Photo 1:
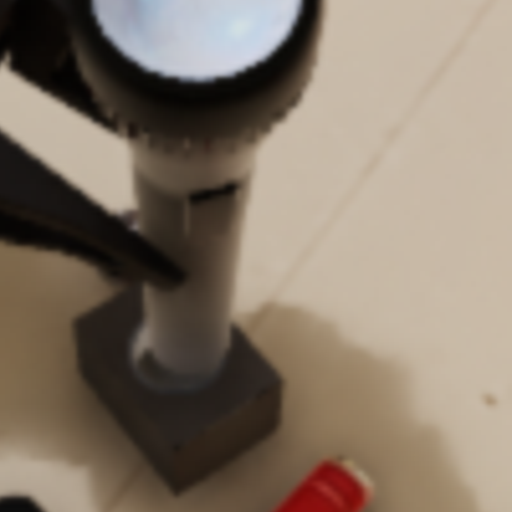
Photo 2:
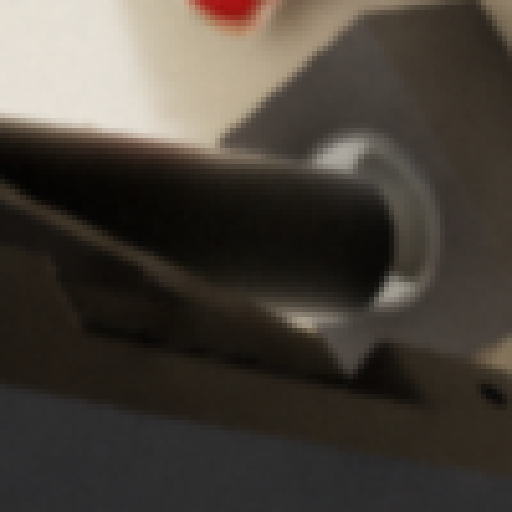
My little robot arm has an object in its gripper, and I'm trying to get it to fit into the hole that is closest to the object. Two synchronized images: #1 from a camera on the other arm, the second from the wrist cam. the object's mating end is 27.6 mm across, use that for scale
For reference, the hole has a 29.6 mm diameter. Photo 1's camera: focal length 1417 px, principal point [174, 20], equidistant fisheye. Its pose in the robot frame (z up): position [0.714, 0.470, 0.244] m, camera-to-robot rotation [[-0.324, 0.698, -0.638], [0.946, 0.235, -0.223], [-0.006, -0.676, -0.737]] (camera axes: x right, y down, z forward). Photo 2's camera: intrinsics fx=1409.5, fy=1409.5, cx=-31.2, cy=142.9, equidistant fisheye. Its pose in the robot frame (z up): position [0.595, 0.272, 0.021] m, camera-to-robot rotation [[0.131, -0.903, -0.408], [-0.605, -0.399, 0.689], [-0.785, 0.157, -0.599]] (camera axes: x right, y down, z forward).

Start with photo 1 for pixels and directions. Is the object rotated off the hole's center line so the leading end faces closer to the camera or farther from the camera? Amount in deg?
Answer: farther, 15°

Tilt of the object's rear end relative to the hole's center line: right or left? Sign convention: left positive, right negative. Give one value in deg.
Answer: 0

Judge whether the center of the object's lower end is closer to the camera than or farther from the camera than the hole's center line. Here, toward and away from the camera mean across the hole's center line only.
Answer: farther

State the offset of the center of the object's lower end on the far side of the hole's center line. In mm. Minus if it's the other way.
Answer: 3.9

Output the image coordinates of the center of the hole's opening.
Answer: [177, 351]

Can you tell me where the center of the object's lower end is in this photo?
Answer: [188, 335]

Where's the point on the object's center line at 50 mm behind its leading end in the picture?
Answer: [189, 294]

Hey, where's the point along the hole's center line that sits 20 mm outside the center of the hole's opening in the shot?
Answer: [177, 321]

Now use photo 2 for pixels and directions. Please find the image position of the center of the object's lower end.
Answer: [334, 245]

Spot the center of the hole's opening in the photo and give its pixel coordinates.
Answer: [363, 222]

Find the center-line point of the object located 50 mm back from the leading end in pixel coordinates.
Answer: [141, 227]

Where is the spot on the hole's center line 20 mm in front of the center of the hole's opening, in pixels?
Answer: [294, 246]

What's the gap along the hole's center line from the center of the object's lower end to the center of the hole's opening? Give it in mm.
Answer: 3.9 mm

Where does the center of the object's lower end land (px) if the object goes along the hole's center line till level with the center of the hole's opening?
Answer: [347, 241]

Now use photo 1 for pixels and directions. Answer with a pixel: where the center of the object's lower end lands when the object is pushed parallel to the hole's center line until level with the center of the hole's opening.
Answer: [188, 341]

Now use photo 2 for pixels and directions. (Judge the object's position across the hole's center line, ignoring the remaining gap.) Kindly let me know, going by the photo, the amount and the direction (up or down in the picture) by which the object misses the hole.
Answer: Down, 2.2 mm

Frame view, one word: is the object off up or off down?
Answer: down
